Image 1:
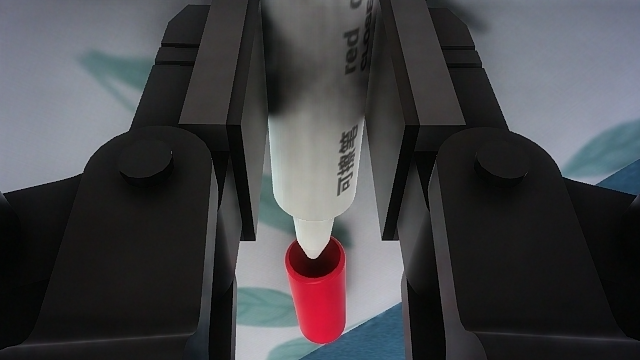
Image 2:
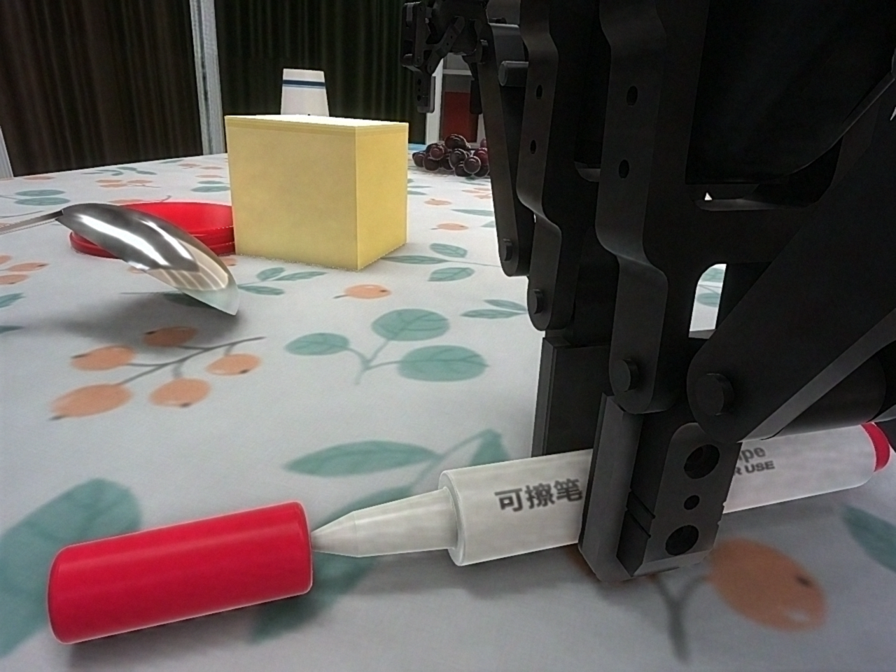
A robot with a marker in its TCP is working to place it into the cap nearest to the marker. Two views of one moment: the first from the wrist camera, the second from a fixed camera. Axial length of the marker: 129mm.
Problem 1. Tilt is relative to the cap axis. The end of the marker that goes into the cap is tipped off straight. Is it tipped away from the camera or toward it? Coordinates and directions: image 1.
away
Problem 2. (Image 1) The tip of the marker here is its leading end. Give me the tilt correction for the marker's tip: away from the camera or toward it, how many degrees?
Toward the camera, 2.1°
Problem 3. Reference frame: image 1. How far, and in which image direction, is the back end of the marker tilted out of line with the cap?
4.4° to the right
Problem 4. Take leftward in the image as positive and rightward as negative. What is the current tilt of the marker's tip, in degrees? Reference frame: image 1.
4.4°
